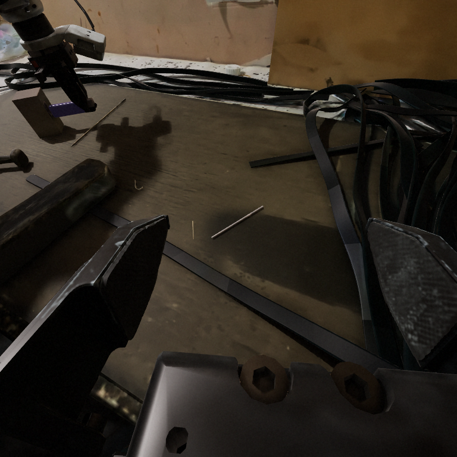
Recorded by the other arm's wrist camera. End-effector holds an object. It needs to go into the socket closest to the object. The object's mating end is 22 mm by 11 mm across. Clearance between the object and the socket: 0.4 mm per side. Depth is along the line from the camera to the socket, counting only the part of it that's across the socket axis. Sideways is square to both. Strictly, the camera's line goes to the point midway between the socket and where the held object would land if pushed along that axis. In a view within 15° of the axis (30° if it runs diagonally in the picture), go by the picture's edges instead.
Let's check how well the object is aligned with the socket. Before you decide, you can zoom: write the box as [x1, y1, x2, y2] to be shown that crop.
[30, 60, 130, 160]
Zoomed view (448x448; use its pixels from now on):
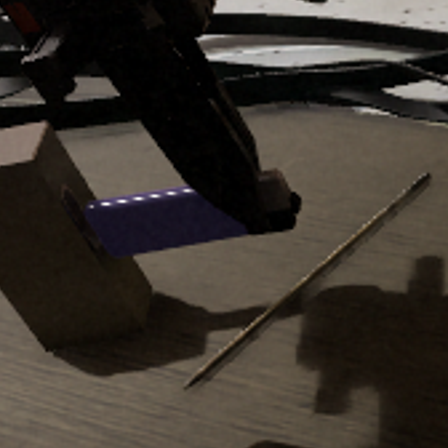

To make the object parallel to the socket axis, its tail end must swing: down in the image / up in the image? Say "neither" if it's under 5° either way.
neither

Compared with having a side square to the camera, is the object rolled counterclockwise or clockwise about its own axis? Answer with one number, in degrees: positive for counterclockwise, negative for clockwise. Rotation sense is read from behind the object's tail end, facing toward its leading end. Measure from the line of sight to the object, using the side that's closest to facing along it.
19

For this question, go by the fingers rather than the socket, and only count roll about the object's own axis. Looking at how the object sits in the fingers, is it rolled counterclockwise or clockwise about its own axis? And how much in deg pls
Clockwise, 3°

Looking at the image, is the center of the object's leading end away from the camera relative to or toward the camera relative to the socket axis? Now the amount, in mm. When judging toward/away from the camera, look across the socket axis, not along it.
Hard to tell from this view: probably between 0.0 mm and 13.0 mm away. I'd look again from closer, or from another side.

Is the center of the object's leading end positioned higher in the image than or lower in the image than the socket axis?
Lower
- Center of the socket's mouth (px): [82, 219]
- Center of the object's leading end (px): [97, 231]
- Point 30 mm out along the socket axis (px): [157, 204]
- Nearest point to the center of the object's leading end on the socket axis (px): [86, 218]
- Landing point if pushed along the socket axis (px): [93, 232]
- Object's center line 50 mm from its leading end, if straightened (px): [218, 207]
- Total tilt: 4°
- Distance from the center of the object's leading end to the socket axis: 6.9 mm
